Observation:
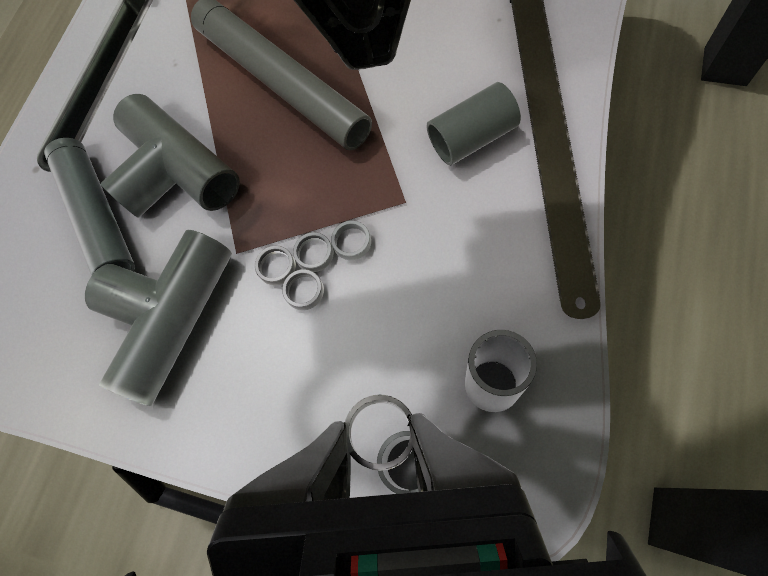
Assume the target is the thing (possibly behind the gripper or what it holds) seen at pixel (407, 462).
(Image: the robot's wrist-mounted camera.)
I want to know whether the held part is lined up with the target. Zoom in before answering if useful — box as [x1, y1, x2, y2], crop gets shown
[280, 330, 470, 520]
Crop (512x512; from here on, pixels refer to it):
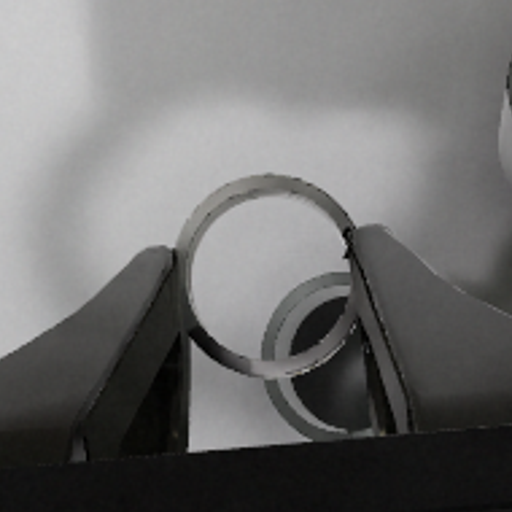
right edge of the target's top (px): (428, 357)
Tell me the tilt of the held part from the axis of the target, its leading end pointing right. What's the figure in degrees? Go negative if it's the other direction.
-4
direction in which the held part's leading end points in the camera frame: [0.04, 0.34, 0.94]
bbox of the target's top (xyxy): [260, 271, 427, 447]
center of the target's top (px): (343, 357)
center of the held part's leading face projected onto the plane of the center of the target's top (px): (295, 295)
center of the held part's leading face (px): (271, 278)
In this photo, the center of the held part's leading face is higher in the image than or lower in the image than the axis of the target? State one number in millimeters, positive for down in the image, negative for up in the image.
-9.4
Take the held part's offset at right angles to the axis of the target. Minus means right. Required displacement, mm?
-7.5 mm
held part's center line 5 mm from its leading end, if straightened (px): (266, 275)
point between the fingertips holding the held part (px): (270, 273)
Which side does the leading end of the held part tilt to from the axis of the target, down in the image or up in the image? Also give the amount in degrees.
0 degrees
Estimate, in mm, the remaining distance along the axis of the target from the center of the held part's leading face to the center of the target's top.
Can't tell exactly from nearly end-on: about 18 to 42 mm. A side view would help.
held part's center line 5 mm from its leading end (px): (269, 274)
